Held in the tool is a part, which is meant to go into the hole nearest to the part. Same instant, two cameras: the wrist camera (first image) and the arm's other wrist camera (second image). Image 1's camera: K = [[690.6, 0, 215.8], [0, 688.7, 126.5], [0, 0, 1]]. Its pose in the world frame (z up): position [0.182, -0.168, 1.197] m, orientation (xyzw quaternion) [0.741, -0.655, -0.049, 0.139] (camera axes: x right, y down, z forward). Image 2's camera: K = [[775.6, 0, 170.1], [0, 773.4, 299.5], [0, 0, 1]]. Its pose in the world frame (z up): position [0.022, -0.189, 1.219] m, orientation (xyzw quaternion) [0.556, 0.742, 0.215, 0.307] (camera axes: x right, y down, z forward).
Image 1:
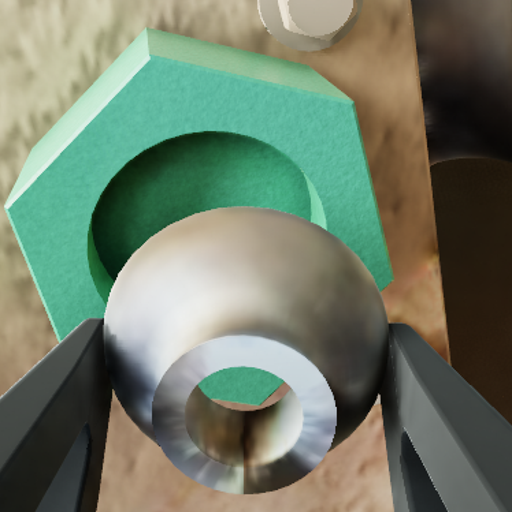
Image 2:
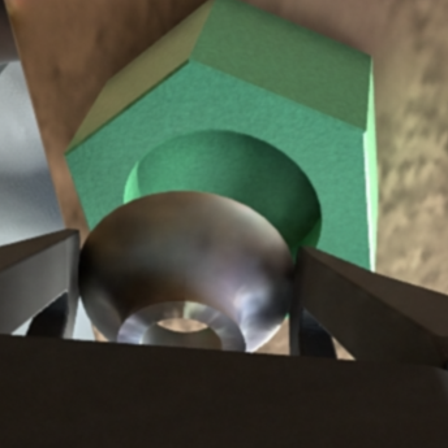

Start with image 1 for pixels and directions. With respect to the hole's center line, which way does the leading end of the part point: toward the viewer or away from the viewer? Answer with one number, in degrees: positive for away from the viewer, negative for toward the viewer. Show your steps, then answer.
Leading end at (245, 330)
20 mm back along its center line: (243, 416)
If it were straight, that would be at (268, 417)
The difference has a component of 6.0 px toward the viewer
At about 6.58 px/mm, that's 6.0 / 6.58 = 0.9 mm
Its tail end leans asin(0.9 / 20) = 3° that way, so its leading end points away from the viewer
Final answer: 3
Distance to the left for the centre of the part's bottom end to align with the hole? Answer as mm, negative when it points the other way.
2.5
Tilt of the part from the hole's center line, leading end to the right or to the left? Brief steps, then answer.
Leading end at (245, 330)
20 mm back along its center line: (243, 416)
If it were straight, that would be at (268, 417)
The difference has a component of 23.9 px to the left
At about 7.9 px/mm, that's 23.9 / 7.9 = 3.0 mm
Its tail end leans asin(3.0 / 20) = 9° that way, so its leading end points to the right
Final answer: right
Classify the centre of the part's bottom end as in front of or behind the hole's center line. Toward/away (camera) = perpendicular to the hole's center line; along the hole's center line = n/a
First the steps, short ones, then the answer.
Image 1: leading end at (245, 330), hole at (209, 246)
Image 2: leading end at (186, 272), hole at (220, 218)
Let g be the gap along the axis, d the offset away from image 1's camera, and s the offset to the right in image 1
s ≈ 2.5 mm
In image 1 it looks 13.7 mm out along the axis: 0.44 g + 0.9 d - 0.02 s = 13.7
In image 2 it looks 12.3 mm out along the axis: 0.6 g - 0.75 d + 0.27 s = 12.3
Solving: g = 23.9 mm, d = 3.6 mm
Final answer: behind
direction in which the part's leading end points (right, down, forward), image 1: [0.05, -0.26, 0.96]
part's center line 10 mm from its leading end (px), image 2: (183, 307)
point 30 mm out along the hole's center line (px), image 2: (194, 307)
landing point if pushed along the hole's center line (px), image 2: (207, 204)
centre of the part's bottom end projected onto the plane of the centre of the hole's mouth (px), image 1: (226, 260)
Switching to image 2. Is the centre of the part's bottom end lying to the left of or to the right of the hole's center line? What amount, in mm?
left, 3.6 mm
